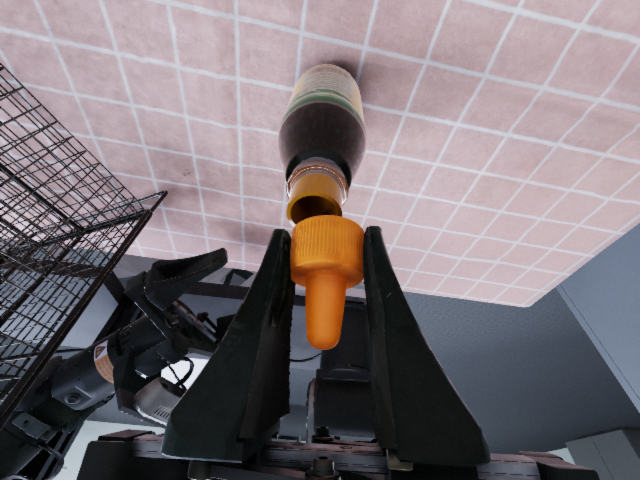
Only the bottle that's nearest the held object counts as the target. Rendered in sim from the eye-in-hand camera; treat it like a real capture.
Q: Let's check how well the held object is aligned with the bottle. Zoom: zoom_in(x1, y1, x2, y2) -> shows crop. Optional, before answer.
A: zoom_in(230, 140, 450, 360)
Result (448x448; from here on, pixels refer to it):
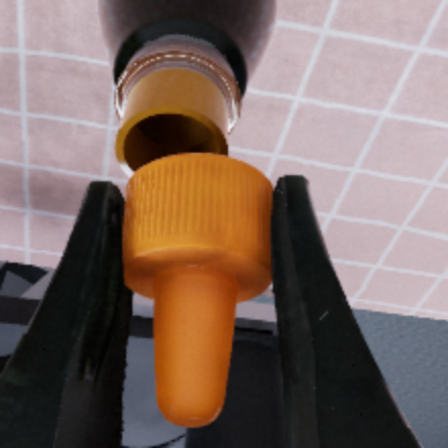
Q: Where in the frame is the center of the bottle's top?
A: (171, 153)
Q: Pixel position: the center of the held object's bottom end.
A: (199, 195)
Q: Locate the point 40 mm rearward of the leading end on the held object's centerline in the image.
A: (193, 390)
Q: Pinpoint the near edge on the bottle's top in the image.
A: (173, 105)
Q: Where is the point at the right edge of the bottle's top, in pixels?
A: (228, 157)
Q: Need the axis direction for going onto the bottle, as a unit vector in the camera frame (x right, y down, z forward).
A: [0.05, -0.70, 0.71]
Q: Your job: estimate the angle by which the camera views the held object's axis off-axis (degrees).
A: 58°
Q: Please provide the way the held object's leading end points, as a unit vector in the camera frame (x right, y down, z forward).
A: [0.04, -0.86, 0.51]
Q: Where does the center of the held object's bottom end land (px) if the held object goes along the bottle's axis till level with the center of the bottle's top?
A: (201, 161)
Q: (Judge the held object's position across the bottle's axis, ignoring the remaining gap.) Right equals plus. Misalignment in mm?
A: 7 mm
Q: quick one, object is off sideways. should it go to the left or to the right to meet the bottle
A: to the left
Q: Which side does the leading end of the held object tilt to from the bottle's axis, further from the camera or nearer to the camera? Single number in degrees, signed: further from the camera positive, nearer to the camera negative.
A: -14
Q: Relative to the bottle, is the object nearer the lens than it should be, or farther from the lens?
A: Farther
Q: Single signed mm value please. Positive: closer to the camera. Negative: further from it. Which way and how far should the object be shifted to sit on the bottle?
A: 2
